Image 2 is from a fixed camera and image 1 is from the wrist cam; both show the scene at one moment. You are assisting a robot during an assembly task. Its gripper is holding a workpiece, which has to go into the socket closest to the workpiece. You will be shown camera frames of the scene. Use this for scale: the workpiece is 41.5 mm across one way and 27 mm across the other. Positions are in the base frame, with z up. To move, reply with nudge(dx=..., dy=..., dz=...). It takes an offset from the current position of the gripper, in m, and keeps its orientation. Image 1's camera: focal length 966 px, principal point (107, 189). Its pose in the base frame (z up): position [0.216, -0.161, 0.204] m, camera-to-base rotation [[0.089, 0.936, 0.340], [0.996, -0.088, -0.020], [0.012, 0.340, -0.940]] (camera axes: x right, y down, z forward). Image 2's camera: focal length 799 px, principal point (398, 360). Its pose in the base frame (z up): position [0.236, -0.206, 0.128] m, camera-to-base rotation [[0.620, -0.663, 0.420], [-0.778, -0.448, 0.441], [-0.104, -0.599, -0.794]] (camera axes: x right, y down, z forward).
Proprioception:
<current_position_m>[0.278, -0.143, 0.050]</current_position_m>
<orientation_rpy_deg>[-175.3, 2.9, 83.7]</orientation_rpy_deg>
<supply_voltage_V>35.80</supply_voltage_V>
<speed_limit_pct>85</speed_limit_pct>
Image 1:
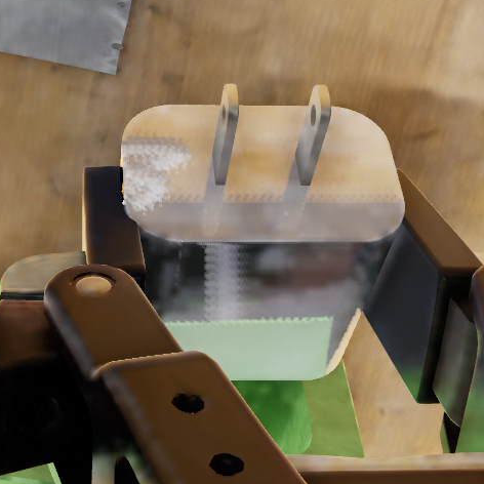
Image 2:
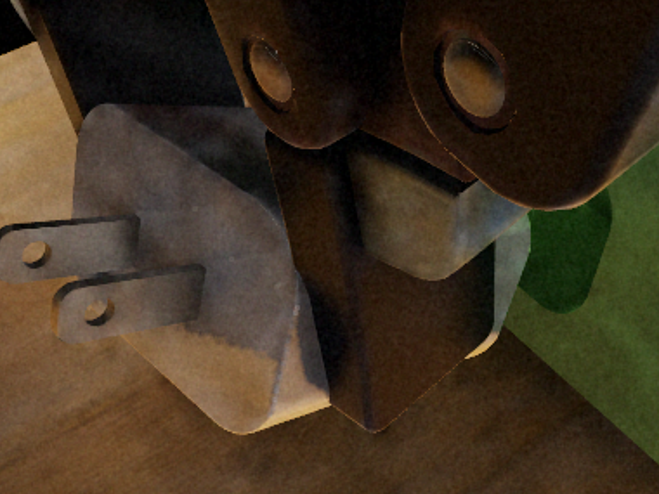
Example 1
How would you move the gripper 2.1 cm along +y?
nudge(dx=0.000, dy=0.021, dz=0.000)
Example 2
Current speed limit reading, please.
85%
